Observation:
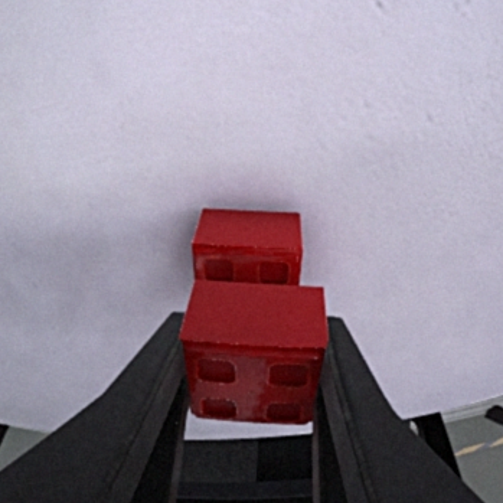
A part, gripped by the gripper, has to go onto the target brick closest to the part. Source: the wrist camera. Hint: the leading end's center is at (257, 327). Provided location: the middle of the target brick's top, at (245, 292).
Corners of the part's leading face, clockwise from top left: (193, 278), (324, 285), (311, 365), (201, 358)
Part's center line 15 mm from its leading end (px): (253, 373)
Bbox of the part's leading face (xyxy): [193, 278, 324, 365]
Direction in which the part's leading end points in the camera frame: [0.06, -0.45, 0.89]
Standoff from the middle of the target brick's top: 16.5 mm
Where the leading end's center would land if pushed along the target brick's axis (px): (260, 285)
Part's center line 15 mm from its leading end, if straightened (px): (254, 372)

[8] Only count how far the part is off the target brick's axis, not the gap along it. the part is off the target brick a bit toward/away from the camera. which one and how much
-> toward, 3.2 mm

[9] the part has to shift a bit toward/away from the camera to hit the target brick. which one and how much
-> away, 3.2 mm
